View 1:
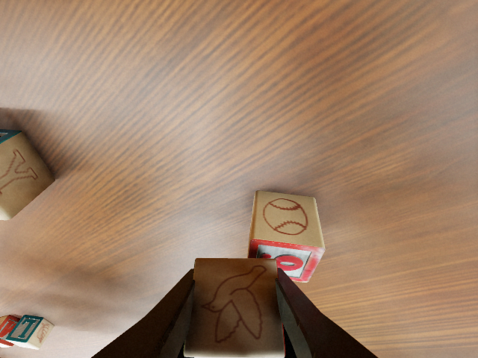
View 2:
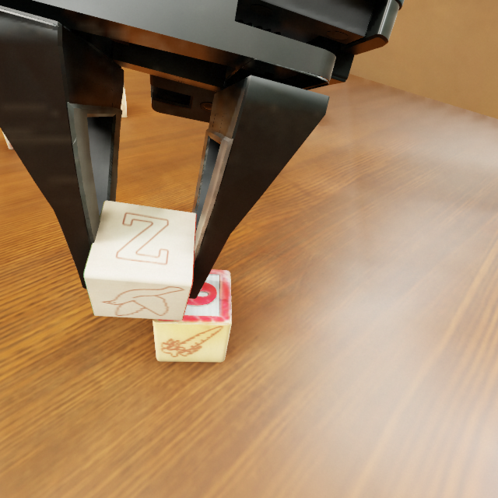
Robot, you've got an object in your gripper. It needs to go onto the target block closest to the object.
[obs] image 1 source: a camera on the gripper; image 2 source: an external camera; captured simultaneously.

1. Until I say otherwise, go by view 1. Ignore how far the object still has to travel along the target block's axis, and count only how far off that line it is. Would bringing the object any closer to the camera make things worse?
Yes

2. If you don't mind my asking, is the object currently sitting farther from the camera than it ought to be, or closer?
closer

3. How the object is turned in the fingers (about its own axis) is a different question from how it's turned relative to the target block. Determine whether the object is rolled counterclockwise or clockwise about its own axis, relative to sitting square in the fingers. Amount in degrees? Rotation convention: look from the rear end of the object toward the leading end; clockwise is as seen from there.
0°

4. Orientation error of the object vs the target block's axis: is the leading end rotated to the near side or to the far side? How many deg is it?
near side, 13°

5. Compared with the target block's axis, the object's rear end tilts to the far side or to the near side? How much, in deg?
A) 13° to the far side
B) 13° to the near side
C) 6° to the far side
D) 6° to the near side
A

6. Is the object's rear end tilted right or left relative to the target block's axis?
right

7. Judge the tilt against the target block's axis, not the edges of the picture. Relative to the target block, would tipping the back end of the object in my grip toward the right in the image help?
No

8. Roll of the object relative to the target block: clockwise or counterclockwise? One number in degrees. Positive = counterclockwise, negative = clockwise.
2
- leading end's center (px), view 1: (236, 268)
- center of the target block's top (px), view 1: (281, 263)
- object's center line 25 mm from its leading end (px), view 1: (235, 340)
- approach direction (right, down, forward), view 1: [0.12, -0.64, 0.76]
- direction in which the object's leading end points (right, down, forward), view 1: [0.01, -0.79, 0.61]
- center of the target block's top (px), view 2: (195, 293)
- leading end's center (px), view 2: (145, 283)
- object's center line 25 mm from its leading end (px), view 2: (146, 247)
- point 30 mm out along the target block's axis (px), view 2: (198, 237)
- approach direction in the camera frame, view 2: [-0.15, 0.74, 0.66]
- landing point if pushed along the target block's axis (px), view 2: (146, 292)
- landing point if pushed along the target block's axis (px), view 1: (237, 257)
